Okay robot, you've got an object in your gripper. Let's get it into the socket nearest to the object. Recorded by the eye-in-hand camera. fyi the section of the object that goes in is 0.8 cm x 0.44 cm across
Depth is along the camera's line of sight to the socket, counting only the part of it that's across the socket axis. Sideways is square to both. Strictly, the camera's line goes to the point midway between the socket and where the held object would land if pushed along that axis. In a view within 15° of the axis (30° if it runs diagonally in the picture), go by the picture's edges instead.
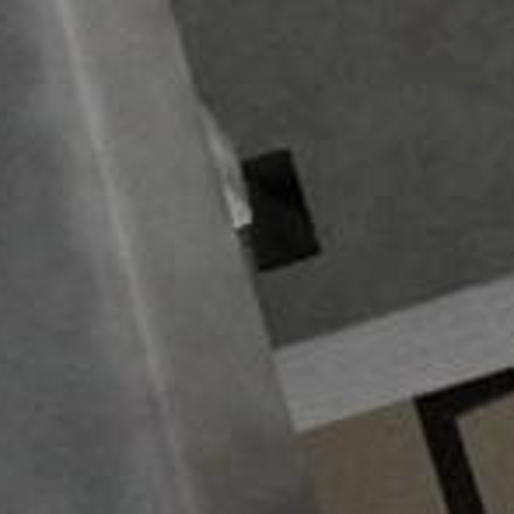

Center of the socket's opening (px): (273, 209)
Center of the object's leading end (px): (226, 187)
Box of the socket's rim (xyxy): [226, 145, 321, 275]
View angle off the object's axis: 24°
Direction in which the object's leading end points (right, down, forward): [0.41, 0.42, 0.81]
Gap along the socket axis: 11.9 mm
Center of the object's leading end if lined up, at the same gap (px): (227, 181)
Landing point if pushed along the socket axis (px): (273, 215)
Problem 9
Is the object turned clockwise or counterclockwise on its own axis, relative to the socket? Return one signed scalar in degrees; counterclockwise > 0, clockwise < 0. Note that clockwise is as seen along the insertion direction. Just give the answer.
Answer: -1
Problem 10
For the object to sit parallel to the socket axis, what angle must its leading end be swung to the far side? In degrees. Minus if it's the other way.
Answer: 3
